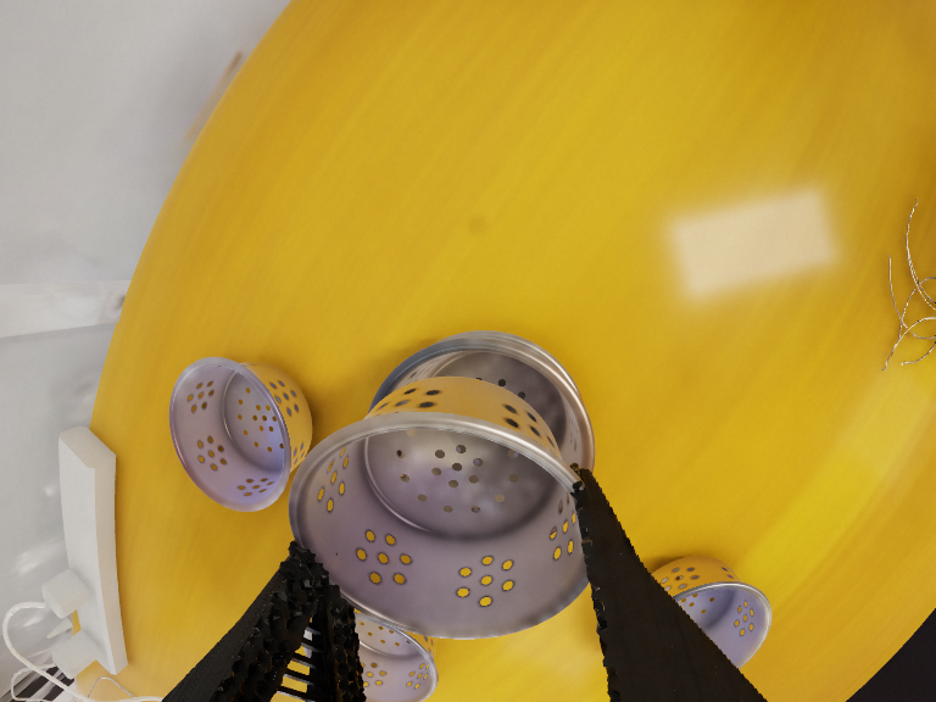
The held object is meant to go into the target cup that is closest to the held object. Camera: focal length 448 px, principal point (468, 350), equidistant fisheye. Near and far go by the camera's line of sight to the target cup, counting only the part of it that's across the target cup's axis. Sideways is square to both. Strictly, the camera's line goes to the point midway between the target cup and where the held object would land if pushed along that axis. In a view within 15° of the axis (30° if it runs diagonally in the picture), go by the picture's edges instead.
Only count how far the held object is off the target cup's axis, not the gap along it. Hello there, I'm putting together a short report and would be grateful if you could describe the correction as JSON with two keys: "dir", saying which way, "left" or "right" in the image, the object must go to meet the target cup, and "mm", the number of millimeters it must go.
{"dir": "right", "mm": 4.0}
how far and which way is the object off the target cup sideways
4.0 mm left
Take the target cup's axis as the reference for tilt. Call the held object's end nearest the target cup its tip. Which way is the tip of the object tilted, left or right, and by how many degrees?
Left, 8 degrees
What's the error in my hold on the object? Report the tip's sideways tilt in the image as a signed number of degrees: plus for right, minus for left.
-8°
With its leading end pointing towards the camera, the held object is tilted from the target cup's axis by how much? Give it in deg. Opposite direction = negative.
+11
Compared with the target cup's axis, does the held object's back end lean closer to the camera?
no
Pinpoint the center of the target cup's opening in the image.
(475, 457)
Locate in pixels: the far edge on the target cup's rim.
(437, 540)
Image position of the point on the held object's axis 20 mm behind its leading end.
(448, 510)
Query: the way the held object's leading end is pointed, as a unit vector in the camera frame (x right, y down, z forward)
[0.10, -0.35, 0.93]
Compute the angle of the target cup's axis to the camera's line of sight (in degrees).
23
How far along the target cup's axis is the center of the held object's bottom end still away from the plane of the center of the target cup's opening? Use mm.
8.7 mm
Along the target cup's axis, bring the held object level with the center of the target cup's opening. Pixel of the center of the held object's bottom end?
(462, 455)
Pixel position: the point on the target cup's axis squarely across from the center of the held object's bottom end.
(471, 468)
